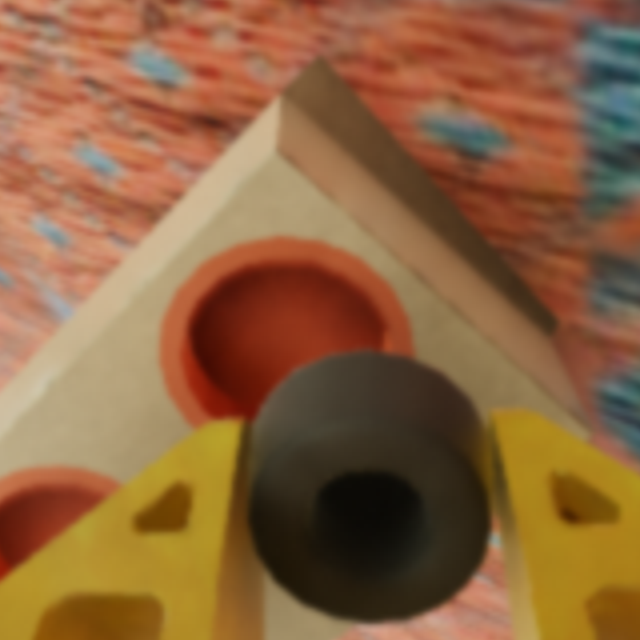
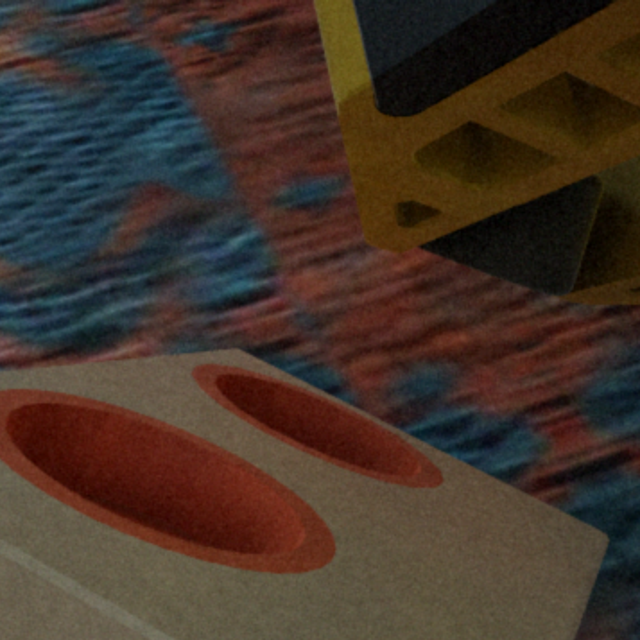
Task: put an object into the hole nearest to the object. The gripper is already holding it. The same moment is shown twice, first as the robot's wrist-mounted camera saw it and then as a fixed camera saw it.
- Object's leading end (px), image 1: (368, 454)
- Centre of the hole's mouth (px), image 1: (285, 356)
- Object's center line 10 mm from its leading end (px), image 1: (368, 506)
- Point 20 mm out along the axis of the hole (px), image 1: (281, 437)
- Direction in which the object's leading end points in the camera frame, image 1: [0.13, -0.34, 0.93]
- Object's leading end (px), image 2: (465, 260)
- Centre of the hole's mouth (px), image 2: (319, 423)
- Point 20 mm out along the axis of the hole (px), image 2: (389, 267)
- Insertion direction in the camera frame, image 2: [-0.39, 0.87, 0.29]
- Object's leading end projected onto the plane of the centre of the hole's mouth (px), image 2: (380, 441)
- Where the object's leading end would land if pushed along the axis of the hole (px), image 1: (358, 354)
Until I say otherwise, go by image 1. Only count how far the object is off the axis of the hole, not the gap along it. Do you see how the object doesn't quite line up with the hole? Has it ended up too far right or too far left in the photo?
It's ended up too far right.
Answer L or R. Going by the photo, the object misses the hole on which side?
R
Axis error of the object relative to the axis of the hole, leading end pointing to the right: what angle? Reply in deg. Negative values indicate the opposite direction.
3
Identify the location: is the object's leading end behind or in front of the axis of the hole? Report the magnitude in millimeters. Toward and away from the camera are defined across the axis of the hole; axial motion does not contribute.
In front, 0.1 mm
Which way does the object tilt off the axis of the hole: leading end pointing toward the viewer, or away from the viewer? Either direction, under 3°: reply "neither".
neither
